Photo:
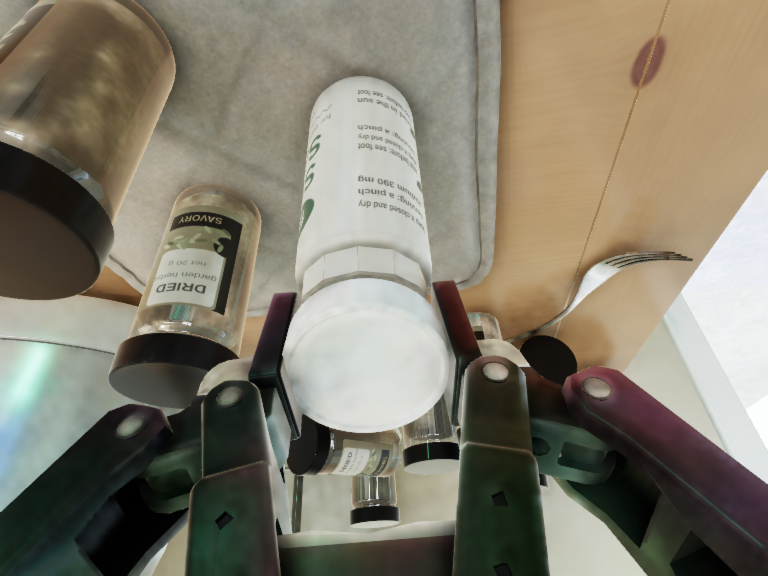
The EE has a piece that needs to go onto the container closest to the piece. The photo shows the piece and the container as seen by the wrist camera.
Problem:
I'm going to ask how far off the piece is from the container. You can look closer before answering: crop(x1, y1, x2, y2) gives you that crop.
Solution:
crop(240, 270, 460, 490)
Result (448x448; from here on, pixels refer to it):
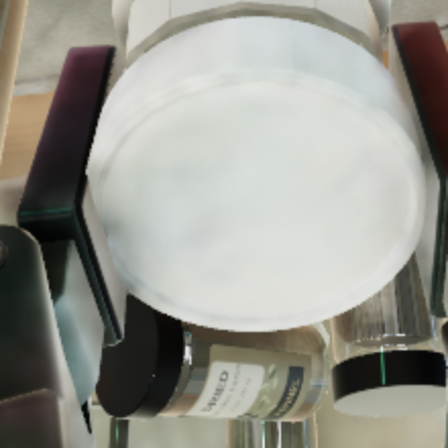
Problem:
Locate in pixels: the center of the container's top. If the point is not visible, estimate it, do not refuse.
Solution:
(253, 81)
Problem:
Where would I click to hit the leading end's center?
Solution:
(257, 152)
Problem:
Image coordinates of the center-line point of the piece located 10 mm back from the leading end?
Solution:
(258, 204)
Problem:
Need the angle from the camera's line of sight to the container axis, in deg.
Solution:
57.2
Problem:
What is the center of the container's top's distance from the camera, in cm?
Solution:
12.2 cm
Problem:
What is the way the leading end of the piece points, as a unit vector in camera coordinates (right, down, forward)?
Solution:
[-0.05, -0.51, 0.86]
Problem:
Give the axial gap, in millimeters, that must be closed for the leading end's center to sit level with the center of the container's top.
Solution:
10.9 mm
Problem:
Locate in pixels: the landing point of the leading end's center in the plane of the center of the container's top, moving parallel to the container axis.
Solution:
(255, 83)
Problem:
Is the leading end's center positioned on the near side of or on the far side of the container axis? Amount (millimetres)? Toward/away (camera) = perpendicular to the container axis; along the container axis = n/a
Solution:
0.4 mm to the far side
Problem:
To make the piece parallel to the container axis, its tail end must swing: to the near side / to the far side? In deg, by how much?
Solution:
23.5° to the far side
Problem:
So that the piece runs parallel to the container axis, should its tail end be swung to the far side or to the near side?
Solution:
far side
